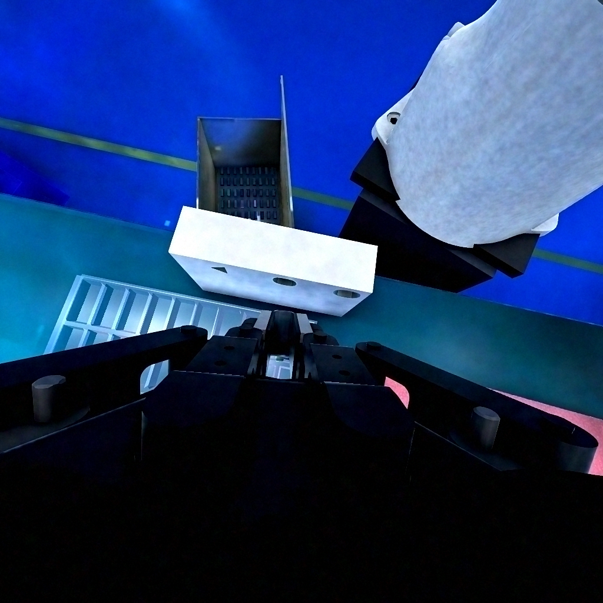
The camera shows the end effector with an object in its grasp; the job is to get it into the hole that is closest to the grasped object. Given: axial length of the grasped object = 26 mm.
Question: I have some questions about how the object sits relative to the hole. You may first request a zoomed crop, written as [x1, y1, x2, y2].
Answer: [230, 270, 350, 390]
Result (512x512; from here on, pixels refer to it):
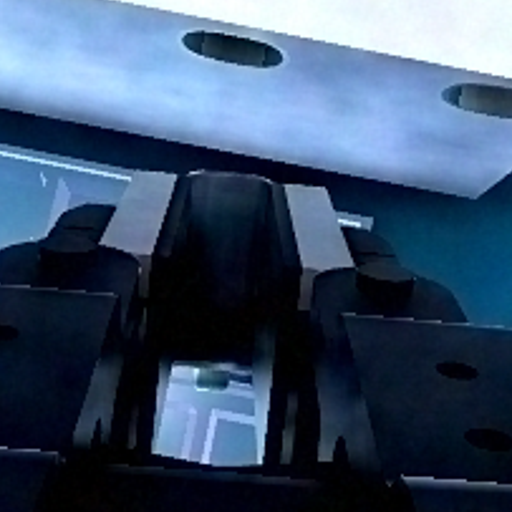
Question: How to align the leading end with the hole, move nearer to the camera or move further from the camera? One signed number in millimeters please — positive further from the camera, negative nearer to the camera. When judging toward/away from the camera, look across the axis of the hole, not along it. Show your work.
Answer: Leading end at (229, 180), hole at (232, 49)
Gap along the axis ≈ 17.7 mm
Pushed straight in, it lands at (254, 50)
Its miss has a component of 3.8 px nearer to the camera
Scale that way ≈ 2.35 px/mm
Offset = 3.8 / 2.35 = 1.6 mm
=> 1.6
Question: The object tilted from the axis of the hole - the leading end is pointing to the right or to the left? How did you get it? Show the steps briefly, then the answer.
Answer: Leading end at (229, 180)
20 mm back along its center line: (214, 337)
If it were straight, that would be at (199, 335)
The difference has a component of 15.6 px to the right
At about 8.1 px/mm, that's 15.6 / 8.1 = 1.9 mm
Its rear end leans asin(1.9 / 20) = 5° that way, so its leading end points to the left
=> left
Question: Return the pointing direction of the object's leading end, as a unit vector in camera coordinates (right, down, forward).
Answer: [0.07, -0.96, 0.26]
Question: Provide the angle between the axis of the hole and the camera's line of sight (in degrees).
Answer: 72 degrees
